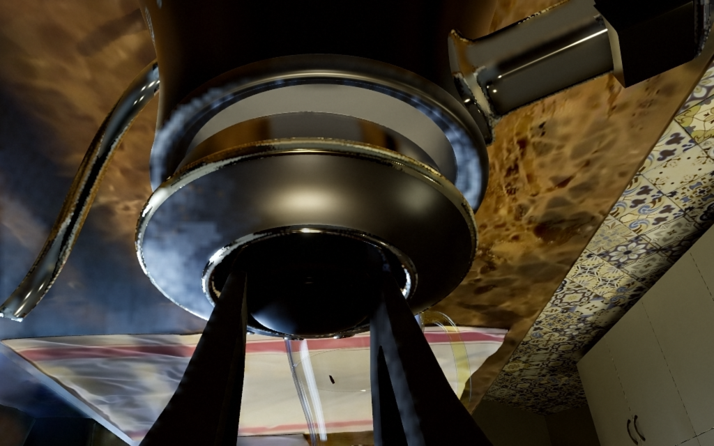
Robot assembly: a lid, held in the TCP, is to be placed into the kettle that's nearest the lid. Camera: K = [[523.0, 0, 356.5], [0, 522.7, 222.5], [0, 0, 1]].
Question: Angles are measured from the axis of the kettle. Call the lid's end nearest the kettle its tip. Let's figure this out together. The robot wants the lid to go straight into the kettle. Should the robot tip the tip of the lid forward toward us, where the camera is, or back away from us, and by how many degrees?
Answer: Forward toward us, 2 degrees.

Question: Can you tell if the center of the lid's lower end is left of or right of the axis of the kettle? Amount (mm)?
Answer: 3.1 mm left

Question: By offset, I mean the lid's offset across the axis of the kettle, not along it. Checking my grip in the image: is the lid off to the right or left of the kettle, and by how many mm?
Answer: Left, 3.1 mm

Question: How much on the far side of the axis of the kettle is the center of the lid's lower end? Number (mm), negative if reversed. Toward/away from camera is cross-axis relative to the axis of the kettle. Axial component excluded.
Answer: -6.7
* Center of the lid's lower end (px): (311, 215)
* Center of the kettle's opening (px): (323, 203)
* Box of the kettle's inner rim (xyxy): [163, 80, 476, 278]
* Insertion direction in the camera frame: [-0.05, -0.81, 0.58]
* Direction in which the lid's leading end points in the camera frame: [-0.05, -0.79, 0.61]
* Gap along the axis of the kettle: 9.2 mm
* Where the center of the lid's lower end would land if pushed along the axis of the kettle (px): (311, 187)
